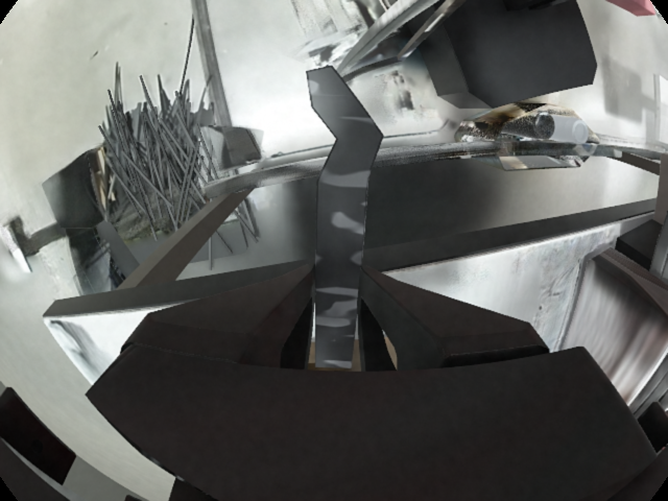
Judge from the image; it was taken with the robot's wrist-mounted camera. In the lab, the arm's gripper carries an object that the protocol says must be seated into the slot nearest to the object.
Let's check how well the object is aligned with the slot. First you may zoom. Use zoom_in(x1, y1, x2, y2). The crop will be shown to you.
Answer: zoom_in(280, 230, 430, 380)
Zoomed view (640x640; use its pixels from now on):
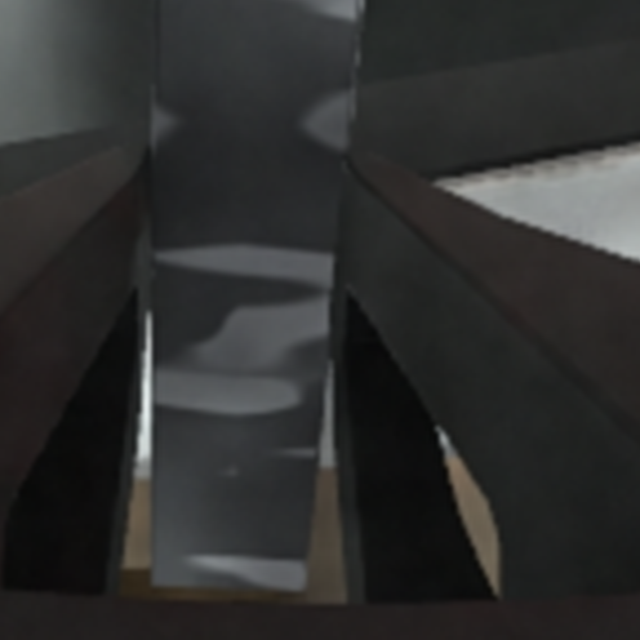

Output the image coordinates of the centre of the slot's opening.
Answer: (192, 583)

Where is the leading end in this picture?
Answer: (228, 580)

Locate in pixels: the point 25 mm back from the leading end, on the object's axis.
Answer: (236, 429)

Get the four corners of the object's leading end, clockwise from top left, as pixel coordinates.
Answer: (152, 565), (304, 571), (305, 594), (150, 588)

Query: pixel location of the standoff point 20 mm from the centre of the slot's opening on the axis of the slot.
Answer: (180, 466)

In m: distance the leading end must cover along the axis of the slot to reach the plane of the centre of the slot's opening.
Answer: 0.0007 m

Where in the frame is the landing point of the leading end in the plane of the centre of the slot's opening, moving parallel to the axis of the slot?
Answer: (228, 584)

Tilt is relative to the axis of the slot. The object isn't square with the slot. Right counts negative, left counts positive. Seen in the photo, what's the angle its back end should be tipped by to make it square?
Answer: 5°

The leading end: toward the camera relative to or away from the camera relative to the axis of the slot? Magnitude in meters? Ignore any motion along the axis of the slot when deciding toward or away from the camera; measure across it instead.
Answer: 0.0006 m toward

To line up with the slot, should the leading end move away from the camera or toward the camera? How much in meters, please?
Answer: 0.0006 m away

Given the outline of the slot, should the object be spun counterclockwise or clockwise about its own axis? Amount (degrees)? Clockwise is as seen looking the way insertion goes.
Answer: 3° counterclockwise

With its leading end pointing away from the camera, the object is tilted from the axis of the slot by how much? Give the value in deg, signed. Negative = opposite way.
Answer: 1

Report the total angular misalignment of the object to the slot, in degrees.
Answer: 5
